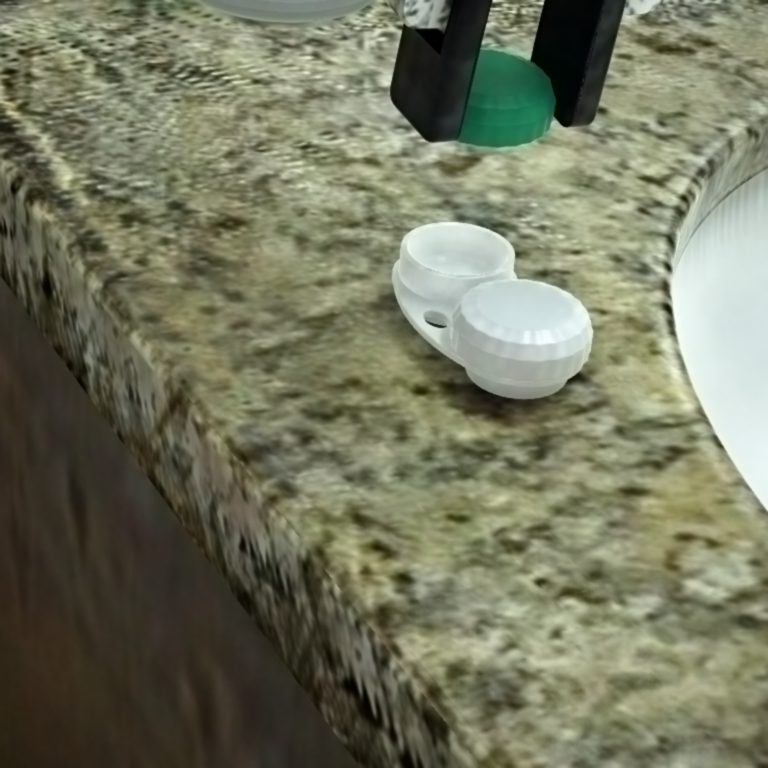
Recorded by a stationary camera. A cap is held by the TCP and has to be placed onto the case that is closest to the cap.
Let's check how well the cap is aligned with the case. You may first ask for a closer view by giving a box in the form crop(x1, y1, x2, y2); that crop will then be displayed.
crop(220, 10, 630, 420)
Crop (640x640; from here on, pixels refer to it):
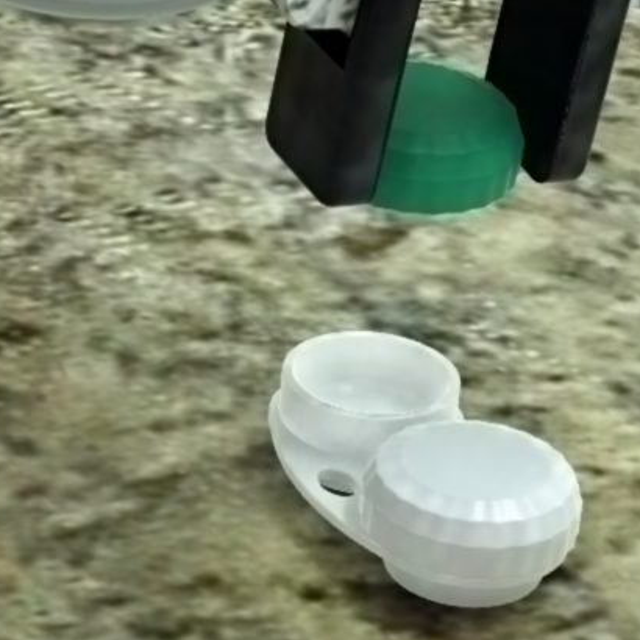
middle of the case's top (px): [371, 373]
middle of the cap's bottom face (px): [409, 160]
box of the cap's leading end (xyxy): [298, 106, 519, 216]
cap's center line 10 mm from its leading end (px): [418, 98]
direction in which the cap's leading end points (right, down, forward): [-0.11, 0.81, 0.57]
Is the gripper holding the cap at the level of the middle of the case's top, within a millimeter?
no
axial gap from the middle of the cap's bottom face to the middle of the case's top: 38 mm
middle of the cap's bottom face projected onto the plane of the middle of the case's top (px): [383, 388]
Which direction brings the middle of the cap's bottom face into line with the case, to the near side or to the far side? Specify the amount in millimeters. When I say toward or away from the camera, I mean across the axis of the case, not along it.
far side, 4 mm
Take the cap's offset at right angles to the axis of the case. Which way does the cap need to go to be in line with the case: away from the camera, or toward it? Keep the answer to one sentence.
It needs to go away from the camera.
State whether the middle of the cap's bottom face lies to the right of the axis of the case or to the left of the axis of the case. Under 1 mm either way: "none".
right
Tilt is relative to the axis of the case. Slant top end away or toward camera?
away
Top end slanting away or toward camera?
toward
